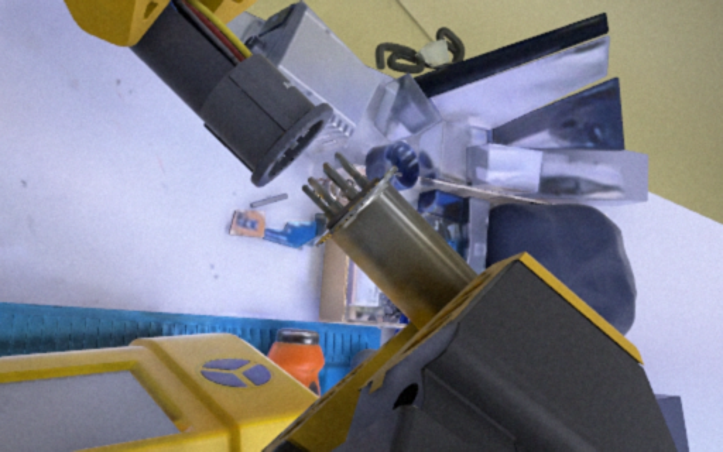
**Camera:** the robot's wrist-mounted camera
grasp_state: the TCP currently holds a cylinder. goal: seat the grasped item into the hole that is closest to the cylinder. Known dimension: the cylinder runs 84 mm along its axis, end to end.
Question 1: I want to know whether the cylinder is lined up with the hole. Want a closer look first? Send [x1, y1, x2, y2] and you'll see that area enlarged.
[240, 50, 510, 320]
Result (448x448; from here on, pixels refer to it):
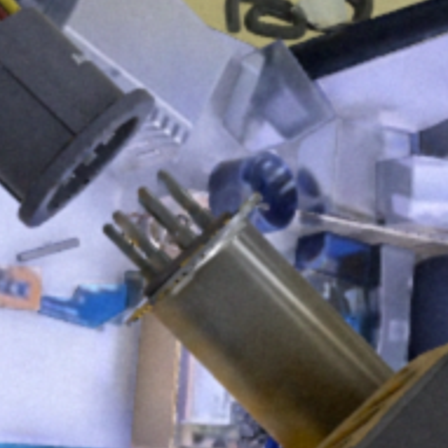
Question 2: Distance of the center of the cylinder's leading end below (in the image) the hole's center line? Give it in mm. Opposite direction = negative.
-0.7
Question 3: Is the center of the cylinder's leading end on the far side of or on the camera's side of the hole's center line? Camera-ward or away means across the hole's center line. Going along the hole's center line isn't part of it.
camera's side
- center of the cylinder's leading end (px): (132, 197)
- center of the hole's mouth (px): (92, 164)
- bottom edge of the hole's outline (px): (47, 210)
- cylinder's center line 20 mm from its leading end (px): (223, 290)
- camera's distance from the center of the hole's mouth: 18.2 cm
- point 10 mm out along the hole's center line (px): (136, 206)
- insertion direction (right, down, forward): [-0.72, -0.70, -0.01]
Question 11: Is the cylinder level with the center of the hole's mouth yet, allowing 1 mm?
no
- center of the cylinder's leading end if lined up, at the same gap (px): (134, 205)
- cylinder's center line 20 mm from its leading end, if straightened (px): (225, 288)
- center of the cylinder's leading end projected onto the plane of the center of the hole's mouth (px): (87, 153)
